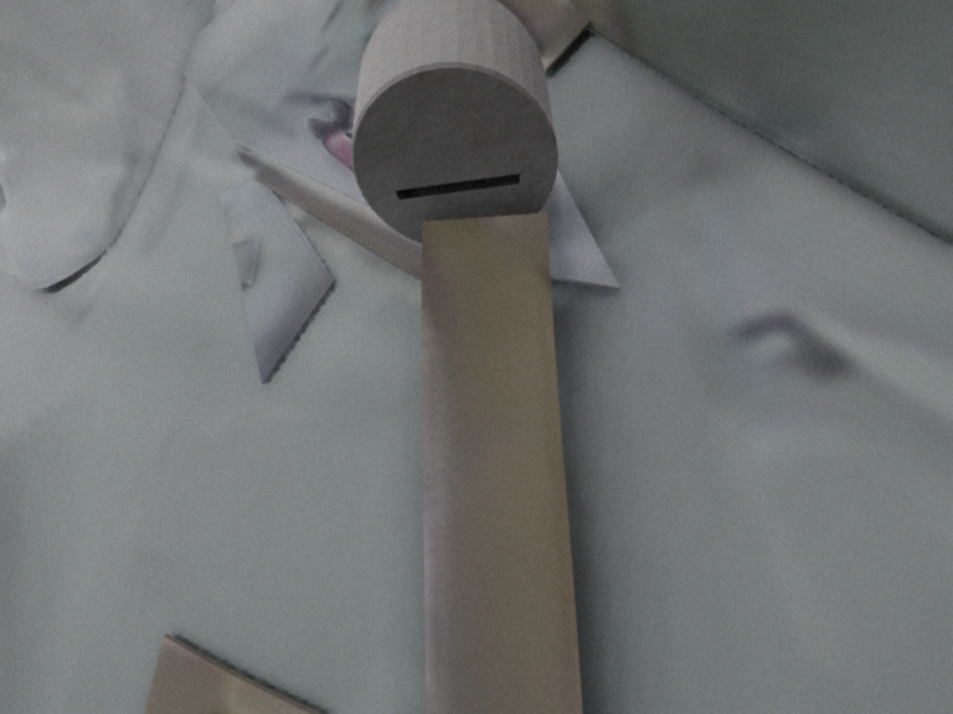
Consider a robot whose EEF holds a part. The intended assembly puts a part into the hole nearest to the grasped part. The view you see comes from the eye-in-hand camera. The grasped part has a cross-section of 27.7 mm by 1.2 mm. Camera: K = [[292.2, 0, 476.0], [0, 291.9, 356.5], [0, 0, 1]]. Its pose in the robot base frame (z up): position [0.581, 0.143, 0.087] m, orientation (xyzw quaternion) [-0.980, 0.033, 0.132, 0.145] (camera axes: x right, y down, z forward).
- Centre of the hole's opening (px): (457, 187)
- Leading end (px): (483, 216)
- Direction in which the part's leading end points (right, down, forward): [-0.04, -0.98, 0.17]
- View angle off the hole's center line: 43 degrees
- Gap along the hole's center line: 10 mm
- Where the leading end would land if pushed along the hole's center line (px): (481, 182)

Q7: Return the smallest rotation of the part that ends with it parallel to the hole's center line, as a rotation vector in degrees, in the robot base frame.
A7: [-7, 0, 2]

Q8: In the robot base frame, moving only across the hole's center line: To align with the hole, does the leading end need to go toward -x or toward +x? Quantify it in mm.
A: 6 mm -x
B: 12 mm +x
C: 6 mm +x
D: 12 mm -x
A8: A

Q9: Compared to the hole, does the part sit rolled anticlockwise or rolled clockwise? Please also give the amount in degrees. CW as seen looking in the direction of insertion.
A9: 0 degrees

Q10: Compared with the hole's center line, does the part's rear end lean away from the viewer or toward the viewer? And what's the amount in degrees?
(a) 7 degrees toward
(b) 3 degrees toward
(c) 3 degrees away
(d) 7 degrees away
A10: d

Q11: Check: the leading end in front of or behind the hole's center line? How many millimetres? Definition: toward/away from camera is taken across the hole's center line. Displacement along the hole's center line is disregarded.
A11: 1 mm in front

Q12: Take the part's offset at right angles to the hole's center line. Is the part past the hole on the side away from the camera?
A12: No

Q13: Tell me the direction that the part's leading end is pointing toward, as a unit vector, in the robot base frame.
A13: [0.02, 0.99, 0.12]

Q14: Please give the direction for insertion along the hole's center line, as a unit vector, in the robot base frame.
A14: [-0.01, 1.00, 0.00]

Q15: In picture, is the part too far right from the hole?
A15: Yes

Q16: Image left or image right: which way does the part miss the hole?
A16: Image right
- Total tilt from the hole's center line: 7 degrees
